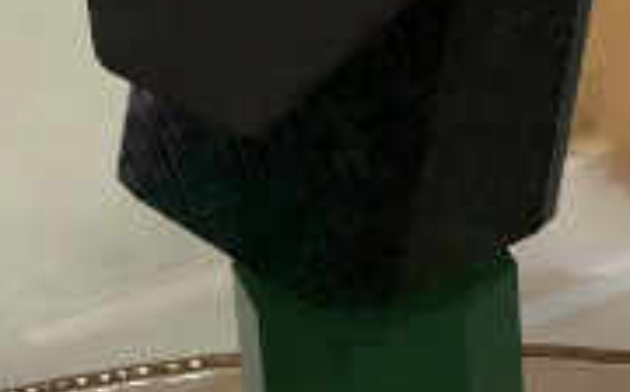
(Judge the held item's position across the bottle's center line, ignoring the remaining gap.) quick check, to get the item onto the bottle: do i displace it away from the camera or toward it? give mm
toward the camera, 1.4 mm

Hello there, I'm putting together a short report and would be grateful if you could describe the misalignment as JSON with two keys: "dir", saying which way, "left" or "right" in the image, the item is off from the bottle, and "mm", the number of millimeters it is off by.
{"dir": "left", "mm": 2.5}

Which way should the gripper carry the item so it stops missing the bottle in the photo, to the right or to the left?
It should carry it to the right.

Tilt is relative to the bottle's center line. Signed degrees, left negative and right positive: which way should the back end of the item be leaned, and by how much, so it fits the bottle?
-12.0°

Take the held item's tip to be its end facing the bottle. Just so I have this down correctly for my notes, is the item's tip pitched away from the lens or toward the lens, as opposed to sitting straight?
Away

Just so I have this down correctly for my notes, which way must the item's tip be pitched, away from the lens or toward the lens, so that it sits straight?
Toward

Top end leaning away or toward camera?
toward
